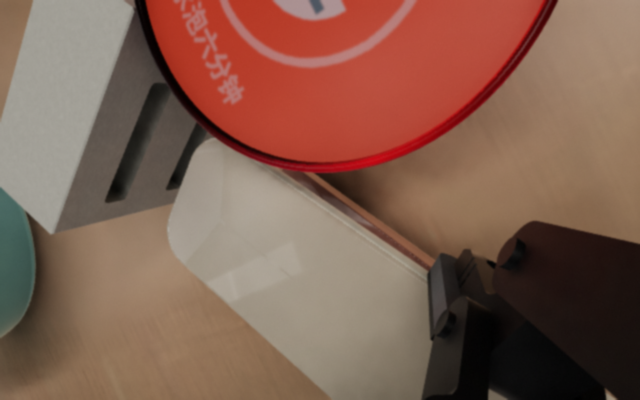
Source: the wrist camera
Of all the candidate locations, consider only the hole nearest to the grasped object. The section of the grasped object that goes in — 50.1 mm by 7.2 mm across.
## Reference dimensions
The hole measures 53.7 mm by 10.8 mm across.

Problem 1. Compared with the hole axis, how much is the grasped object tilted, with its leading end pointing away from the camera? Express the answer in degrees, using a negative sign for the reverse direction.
10
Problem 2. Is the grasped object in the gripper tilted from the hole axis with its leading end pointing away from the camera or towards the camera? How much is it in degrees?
10 degrees away
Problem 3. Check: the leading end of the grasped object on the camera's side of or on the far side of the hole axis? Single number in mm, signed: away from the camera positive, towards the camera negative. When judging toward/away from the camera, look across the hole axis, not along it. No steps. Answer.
0.5
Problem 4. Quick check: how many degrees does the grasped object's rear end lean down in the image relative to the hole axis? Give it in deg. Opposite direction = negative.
-1
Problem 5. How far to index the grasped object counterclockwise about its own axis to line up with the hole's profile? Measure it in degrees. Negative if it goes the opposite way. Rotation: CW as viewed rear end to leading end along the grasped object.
1
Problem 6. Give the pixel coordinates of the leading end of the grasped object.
(185,186)
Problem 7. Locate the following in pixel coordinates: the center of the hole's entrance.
(137,146)
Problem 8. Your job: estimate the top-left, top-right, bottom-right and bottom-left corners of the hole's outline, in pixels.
(152,81), (174,84), (125,199), (103,204)
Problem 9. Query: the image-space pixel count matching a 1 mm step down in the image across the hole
2.7
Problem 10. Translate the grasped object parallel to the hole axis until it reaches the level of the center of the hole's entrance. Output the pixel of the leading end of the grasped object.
(137,147)
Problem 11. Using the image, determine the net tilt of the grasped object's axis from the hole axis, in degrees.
10
